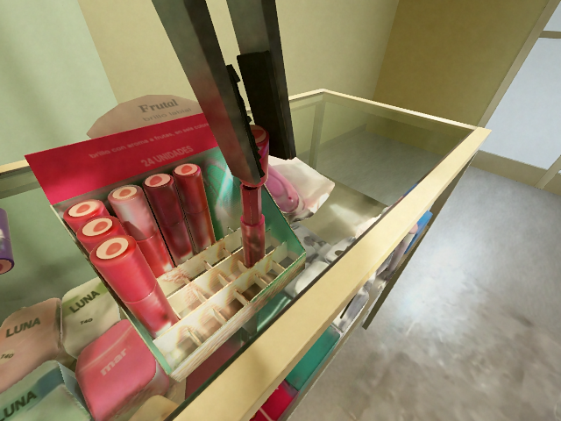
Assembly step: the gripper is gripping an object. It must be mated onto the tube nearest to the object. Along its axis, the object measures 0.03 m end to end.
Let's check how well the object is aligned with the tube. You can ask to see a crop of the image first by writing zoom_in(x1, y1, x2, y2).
zoom_in(220, 130, 320, 230)
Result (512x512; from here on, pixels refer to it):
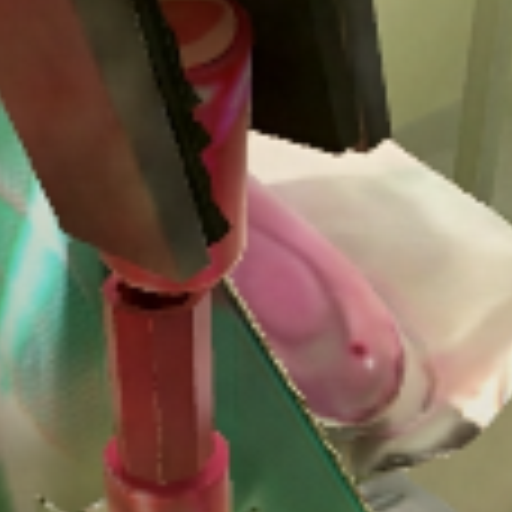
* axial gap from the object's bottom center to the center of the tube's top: 7 mm
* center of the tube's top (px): (156, 286)
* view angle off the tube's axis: 56°
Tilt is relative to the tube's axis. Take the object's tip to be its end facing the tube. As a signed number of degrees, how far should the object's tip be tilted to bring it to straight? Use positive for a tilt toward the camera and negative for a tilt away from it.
+15°
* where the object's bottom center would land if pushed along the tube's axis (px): (174, 289)
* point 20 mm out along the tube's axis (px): (146, 133)
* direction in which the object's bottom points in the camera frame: [-0.07, 0.57, 0.82]
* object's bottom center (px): (172, 239)
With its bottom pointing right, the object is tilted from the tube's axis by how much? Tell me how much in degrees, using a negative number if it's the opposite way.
0
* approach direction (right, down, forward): [-0.03, 0.76, 0.64]
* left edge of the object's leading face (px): (97, 242)
